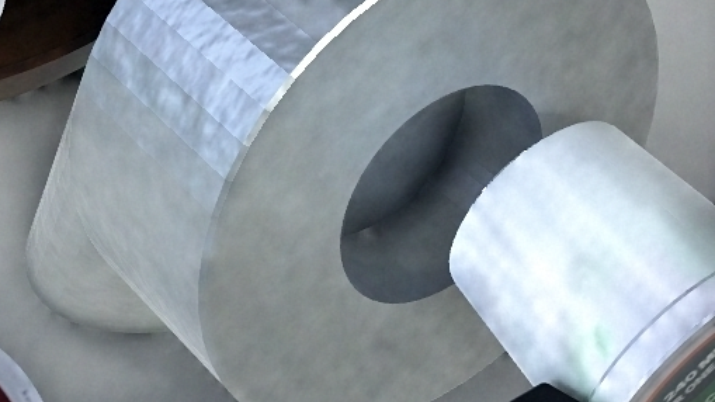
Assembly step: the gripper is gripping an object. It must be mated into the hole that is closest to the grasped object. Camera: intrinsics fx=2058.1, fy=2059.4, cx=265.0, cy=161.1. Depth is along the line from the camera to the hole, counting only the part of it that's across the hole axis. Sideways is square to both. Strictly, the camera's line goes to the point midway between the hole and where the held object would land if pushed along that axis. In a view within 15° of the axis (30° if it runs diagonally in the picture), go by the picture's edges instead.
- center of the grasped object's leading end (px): [529, 200]
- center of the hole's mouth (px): [443, 196]
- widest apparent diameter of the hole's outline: 256 px
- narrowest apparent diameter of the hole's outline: 153 px
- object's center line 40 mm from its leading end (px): [697, 370]
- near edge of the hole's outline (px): [381, 146]
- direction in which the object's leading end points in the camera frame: [-0.57, -0.64, 0.51]
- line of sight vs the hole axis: 53°
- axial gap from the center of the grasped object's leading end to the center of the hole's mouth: 8.5 mm
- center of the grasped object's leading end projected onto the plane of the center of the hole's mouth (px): [496, 173]
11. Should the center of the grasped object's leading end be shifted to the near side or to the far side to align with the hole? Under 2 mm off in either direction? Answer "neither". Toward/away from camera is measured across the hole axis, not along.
near side
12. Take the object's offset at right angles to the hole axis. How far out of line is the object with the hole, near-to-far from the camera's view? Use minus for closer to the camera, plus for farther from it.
+7.1 mm
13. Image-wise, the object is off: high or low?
High
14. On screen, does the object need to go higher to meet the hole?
No
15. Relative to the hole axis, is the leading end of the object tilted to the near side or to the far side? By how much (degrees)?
near side, 9°
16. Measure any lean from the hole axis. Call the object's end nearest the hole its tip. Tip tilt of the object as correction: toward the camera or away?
As correction, the tip should be tilted 9° away from the camera.
